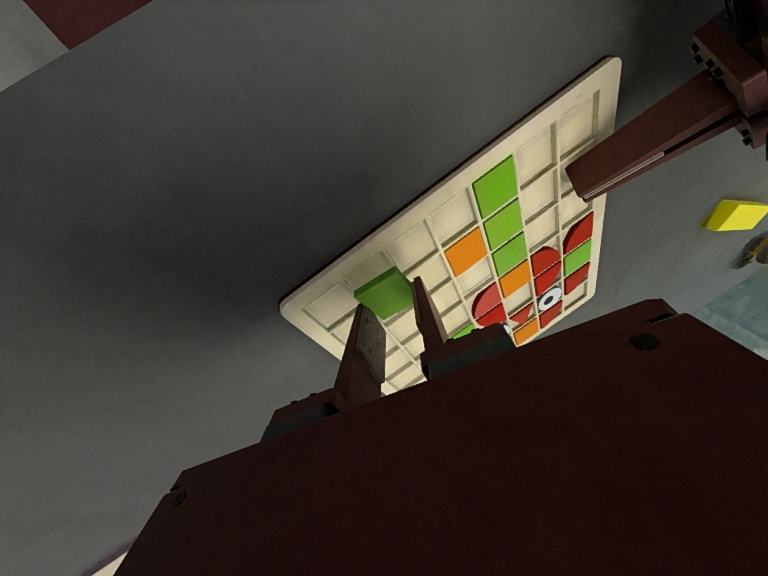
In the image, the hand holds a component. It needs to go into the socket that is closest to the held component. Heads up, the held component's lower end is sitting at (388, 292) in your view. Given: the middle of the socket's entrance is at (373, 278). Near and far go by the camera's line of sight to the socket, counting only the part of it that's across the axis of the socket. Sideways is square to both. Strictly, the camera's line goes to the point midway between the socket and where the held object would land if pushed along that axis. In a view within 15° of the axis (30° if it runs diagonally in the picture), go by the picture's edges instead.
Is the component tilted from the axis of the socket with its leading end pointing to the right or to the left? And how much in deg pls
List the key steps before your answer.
Leading end at (388, 292)
10 mm back along its center line: (391, 306)
If it were straight, that would be at (395, 303)
The difference has a component of 5.4 px to the left
At about 1.99 px/mm, that's 5.4 / 1.99 = 2.7 mm
Its rear end leans asin(2.7 / 10) = 16° that way, so its leading end points to the right
=> Right, 16°
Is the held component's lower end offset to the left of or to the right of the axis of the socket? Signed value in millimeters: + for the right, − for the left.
2.5
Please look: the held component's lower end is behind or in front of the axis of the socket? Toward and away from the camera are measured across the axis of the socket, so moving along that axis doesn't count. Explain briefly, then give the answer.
Leading end at (388, 292), socket at (373, 278)
Gap along the axis ≈ 19.3 mm
Pushed straight in, it lands at (374, 272)
Its miss has a component of 4.6 px toward the viewer
Scale that way ≈ 1.31 px/mm
Offset = 4.6 / 1.31 = 3.5 mm
=> In front
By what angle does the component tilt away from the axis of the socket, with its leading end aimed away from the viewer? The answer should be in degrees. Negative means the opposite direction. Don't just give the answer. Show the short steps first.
Leading end at (388, 292)
10 mm back along its center line: (391, 306)
If it were straight, that would be at (395, 303)
The difference has a component of 0.0 px toward the viewer
At about 1.35 px/mm, that's 0.0 / 1.35 = 0.0 mm
Its rear end leans asin(0.0 / 10) = 0° that way
=> 0
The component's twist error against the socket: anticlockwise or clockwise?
The twist error is anticlockwise.
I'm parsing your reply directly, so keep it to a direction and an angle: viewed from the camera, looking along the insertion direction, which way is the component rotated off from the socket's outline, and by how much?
counterclockwise 9°
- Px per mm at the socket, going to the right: 1.7
